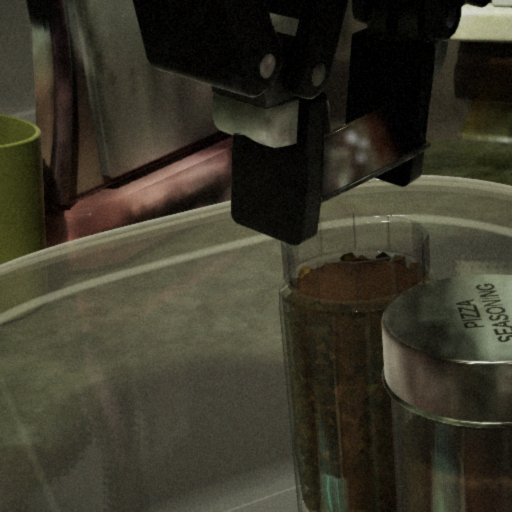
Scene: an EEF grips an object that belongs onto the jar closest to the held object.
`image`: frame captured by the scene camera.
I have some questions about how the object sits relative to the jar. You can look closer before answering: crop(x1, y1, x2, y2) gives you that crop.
crop(220, 60, 500, 340)
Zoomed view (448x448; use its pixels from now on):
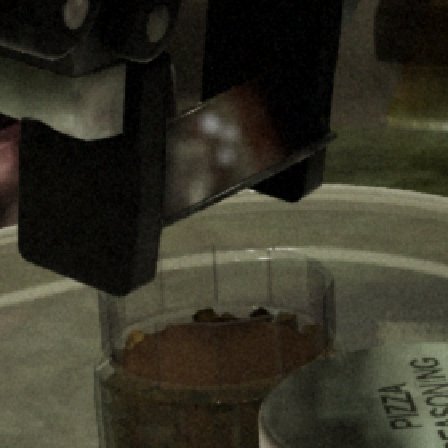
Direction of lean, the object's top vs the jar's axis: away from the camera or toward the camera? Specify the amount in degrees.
16 deg away
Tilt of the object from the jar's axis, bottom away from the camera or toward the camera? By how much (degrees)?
16 deg toward
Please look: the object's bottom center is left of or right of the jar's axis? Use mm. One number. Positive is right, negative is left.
0
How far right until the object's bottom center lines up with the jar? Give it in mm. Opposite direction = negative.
0
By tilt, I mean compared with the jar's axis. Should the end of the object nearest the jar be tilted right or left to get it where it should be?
left
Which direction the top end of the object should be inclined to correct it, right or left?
It should be inclined to the right.
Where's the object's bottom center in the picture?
(209, 202)
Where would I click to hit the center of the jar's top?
(215, 281)
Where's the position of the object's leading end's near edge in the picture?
(195, 214)
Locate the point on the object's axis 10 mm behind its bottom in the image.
(182, 144)
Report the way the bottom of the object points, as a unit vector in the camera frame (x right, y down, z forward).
[0.43, 0.90, 0.05]
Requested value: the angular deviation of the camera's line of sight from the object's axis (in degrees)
88
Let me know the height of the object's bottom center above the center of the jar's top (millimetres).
13
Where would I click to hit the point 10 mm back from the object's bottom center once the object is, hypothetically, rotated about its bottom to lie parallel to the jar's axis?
(205, 140)
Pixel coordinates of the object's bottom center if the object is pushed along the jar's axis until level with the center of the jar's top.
(214, 281)
